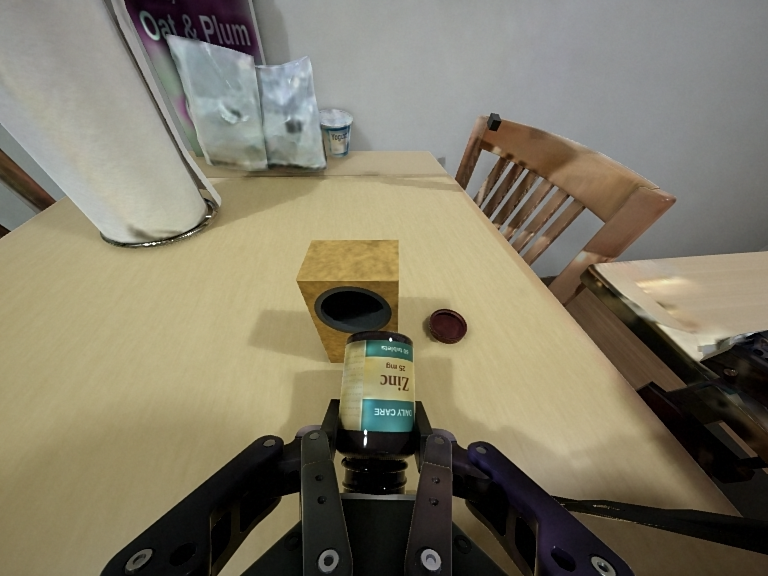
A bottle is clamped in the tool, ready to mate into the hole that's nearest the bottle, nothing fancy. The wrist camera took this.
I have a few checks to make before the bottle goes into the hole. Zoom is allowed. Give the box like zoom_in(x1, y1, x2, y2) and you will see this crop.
zoom_in(260, 270, 560, 570)
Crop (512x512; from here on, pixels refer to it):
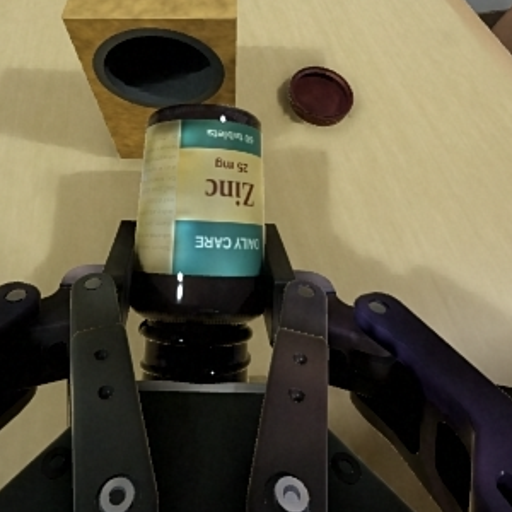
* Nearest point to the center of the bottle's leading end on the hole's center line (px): (153, 107)
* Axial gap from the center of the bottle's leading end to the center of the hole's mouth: 17.6 mm
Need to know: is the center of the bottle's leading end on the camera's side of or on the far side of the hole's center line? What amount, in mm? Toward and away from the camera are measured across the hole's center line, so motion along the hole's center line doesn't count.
4.4 mm to the far side
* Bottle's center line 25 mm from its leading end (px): (202, 181)
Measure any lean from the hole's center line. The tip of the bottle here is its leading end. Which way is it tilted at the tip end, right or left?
left
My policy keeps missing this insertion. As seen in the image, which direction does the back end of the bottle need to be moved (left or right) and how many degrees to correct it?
Left, 2 degrees
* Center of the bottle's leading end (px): (204, 118)
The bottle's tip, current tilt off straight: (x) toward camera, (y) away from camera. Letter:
x
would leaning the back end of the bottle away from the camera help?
no
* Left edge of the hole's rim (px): (103, 67)
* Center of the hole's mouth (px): (159, 73)
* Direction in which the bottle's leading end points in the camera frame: [0.03, -0.88, 0.47]
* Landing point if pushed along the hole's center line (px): (206, 83)
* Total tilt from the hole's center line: 16 degrees
